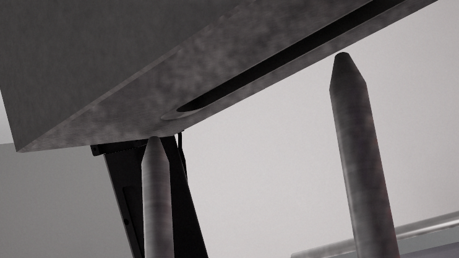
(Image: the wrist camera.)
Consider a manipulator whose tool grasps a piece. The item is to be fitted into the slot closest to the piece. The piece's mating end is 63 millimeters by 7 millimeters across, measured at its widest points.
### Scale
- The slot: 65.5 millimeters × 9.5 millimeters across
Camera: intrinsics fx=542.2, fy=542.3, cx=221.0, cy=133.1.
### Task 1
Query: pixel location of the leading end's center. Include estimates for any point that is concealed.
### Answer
[234, 101]

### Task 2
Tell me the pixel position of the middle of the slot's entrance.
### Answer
[291, 53]

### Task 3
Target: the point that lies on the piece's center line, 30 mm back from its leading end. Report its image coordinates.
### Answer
[248, 234]

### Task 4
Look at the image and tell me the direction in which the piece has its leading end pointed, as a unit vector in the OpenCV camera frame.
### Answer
[-0.08, -0.94, 0.34]

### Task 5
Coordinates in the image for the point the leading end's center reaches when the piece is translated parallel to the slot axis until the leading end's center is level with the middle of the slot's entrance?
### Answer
[230, 89]

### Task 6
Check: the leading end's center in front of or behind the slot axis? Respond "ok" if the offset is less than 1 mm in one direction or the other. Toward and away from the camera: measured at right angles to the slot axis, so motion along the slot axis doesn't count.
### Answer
behind

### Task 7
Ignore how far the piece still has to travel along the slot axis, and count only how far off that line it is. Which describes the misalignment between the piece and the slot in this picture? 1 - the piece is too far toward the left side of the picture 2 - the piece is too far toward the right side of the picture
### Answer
1

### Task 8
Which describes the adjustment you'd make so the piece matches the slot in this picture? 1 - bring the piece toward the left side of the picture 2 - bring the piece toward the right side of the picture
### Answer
2

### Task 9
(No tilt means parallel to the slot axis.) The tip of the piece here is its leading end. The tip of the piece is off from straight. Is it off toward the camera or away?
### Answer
away

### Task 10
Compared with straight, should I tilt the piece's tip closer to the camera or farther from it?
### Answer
Closer to the camera.

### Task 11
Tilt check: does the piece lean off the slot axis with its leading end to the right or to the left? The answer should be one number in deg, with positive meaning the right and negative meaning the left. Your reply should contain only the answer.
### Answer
11

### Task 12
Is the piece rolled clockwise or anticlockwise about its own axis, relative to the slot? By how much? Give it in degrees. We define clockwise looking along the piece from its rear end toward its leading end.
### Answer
clockwise, 1 deg
